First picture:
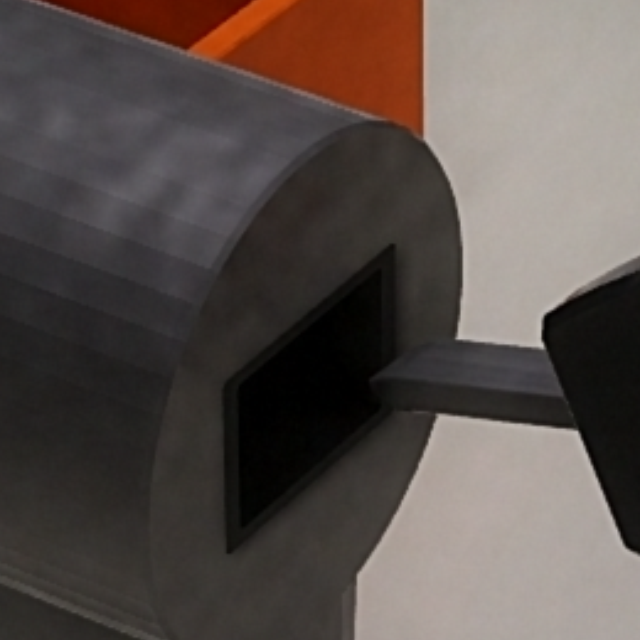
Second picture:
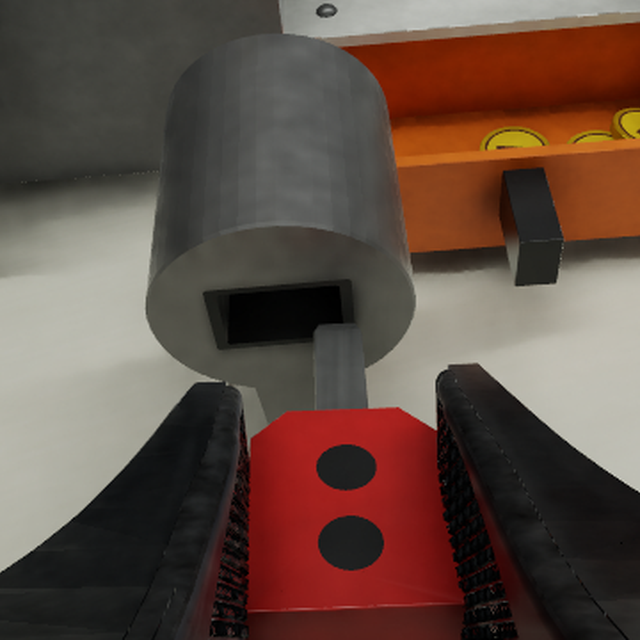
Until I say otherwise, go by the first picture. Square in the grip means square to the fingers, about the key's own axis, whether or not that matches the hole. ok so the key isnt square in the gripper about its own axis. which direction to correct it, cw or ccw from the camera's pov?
ccw
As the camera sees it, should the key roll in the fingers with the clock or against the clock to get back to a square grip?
against the clock
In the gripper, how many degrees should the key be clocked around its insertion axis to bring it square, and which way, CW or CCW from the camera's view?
2° CCW
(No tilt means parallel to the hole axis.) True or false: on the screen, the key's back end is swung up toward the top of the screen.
True
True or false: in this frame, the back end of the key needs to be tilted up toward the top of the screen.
False
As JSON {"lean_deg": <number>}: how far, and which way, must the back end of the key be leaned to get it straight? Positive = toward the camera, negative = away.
{"lean_deg": -10}
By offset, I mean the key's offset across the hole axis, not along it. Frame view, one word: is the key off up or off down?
up
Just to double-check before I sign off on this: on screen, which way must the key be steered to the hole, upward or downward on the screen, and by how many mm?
Downward, 4.2 mm
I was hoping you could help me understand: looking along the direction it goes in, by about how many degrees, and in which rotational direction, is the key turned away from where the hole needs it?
3° clockwise
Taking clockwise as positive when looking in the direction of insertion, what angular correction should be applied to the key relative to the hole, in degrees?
-3°
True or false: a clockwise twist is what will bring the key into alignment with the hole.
False
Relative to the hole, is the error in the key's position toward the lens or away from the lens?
Away from the lens
